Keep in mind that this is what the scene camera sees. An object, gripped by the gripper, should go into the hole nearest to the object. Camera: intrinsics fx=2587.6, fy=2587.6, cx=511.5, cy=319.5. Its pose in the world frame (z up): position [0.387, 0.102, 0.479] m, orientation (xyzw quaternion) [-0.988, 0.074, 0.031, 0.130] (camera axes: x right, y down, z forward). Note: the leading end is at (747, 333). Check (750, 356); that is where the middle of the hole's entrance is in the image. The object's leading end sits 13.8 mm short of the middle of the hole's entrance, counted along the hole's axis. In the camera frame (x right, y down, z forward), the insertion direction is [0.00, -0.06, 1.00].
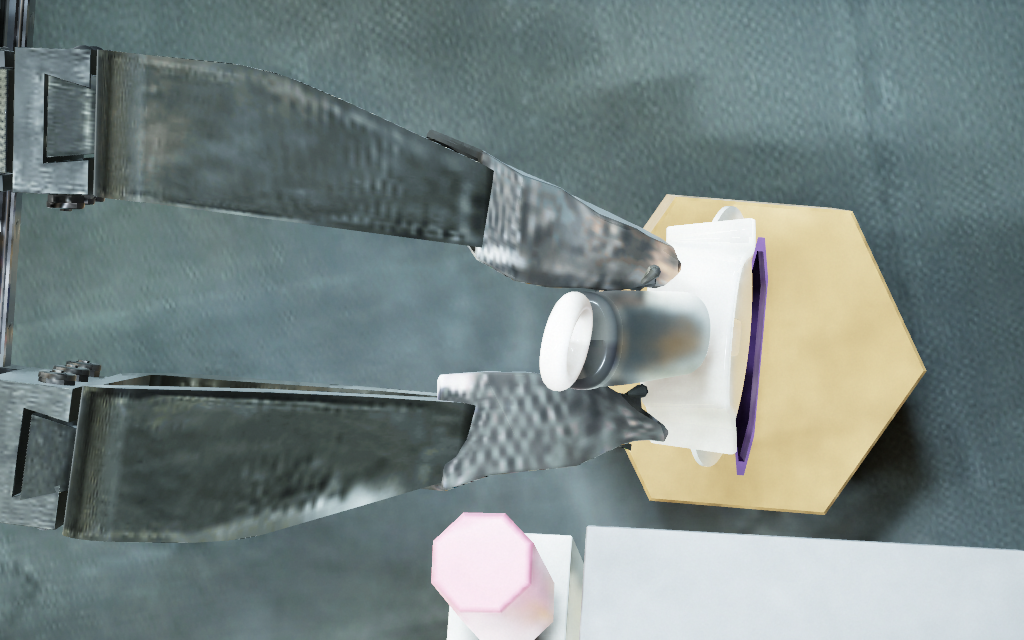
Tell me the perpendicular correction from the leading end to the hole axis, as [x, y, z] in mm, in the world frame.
[1.0, -4.9, -1.7]
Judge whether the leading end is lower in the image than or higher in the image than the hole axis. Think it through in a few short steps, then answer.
Leading end at (747, 333), hole at (750, 356)
Gap along the axis ≈ 13.8 mm
Pushed straight in, it lands at (740, 328)
Its miss has a component of 28.2 px toward the top of the picture
Scale that way ≈ 5.72 px/mm
Offset = 28.2 / 5.72 = 4.9 mm
Final answer: higher
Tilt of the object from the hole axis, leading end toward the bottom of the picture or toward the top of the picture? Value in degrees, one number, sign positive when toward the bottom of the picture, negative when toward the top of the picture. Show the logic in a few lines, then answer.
Leading end at (747, 333)
50 mm back along its center line: (676, 340)
If it were straight, that would be at (777, 356)
The difference has a component of 15.0 px toward the top of the picture
At about 6.65 px/mm, that's 15.0 / 6.65 = 2.3 mm
Its rear end leans asin(2.3 / 50) = 3° that way, so its leading end points toward the bottom of the picture
Final answer: 3
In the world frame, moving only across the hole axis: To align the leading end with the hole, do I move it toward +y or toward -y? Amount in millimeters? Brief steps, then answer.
Move to the right ≈ 1.8 mm, along [0.99, -0.14, -0.08]
Move toward the bottom of the picture ≈ 4.9 mm, along [-0.16, -0.94, -0.31]
y: 1.8 × -0.14 + 4.9 × -0.94 = -4.9 mm
Final answer: 4.9 mm -y
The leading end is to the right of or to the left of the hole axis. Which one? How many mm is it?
1.8 mm left
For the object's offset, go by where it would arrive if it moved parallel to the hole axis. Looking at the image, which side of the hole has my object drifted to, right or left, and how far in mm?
Left, 1.8 mm
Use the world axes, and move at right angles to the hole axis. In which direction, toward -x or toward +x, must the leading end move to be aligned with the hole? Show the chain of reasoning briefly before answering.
Move to the right ≈ 1.8 mm, along [0.99, -0.14, -0.08]
Move toward the bottom of the picture ≈ 4.9 mm, along [-0.16, -0.94, -0.31]
x: 1.8 × 0.99 + 4.9 × -0.16 = 1.0 mm
Final answer: +x
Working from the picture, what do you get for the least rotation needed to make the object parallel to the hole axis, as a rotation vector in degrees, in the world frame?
[5, 16, 5]
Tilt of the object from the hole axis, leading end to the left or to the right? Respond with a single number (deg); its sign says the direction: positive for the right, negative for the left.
17
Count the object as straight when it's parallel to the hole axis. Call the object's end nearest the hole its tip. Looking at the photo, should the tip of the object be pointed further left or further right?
It should be pointed further left.
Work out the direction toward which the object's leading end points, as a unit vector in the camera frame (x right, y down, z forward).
[0.30, -0.01, 0.95]
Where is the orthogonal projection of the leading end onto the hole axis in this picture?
(758, 362)
